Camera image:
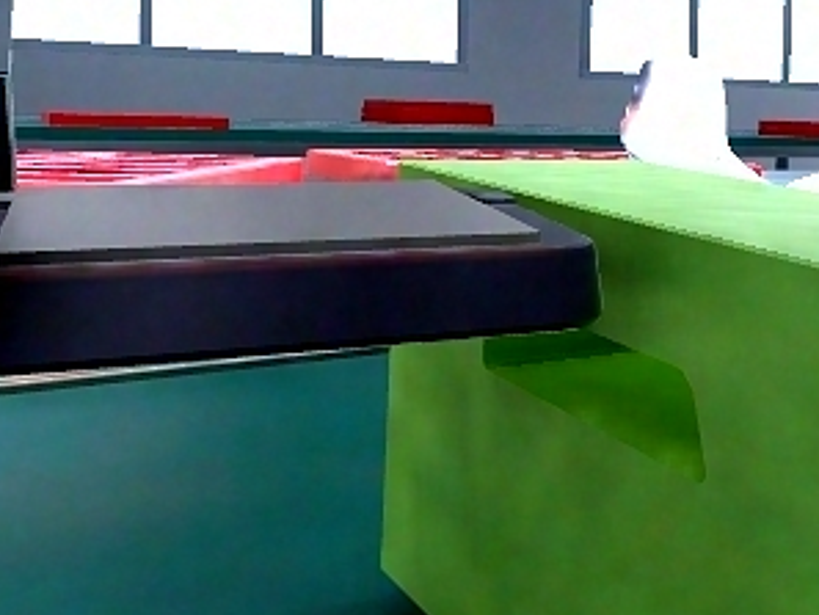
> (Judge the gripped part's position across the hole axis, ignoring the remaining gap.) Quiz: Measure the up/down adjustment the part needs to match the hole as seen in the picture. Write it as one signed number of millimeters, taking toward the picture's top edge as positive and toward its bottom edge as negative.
-16.3 mm
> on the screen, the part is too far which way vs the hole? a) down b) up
b
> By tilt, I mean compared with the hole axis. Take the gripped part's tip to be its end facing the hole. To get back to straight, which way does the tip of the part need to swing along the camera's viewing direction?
Away from the camera
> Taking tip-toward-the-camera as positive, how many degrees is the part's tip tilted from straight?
9 degrees
